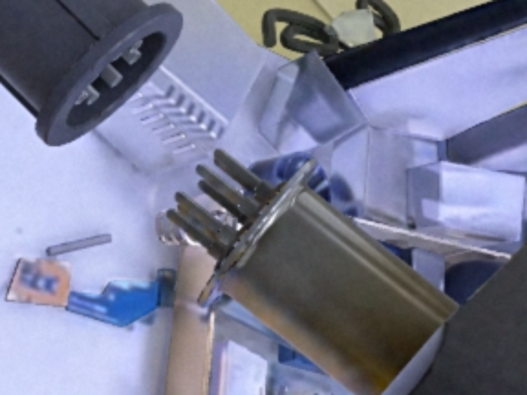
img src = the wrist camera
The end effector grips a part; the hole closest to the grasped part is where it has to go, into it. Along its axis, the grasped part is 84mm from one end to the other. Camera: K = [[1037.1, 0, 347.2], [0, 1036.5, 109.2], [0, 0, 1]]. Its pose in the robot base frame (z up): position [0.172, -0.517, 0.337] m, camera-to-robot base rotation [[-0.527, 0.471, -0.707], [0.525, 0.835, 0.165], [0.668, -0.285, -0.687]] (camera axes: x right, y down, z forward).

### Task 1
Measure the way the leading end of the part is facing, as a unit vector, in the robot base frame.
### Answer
[0.08, -0.91, -0.41]
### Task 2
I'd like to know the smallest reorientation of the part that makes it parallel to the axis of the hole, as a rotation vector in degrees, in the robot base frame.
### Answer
[-5, 1, -4]
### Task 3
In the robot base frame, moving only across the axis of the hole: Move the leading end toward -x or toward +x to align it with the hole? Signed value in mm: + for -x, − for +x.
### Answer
3
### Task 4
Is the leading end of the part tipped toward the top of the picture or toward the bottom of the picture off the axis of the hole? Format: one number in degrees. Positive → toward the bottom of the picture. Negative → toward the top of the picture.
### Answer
6
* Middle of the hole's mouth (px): (117, 80)
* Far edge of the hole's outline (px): (127, 92)
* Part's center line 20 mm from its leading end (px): (292, 259)
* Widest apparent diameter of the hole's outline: 133 px
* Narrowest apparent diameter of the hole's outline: 33 px
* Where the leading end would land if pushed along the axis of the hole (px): (102, 91)
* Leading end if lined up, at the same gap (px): (206, 169)
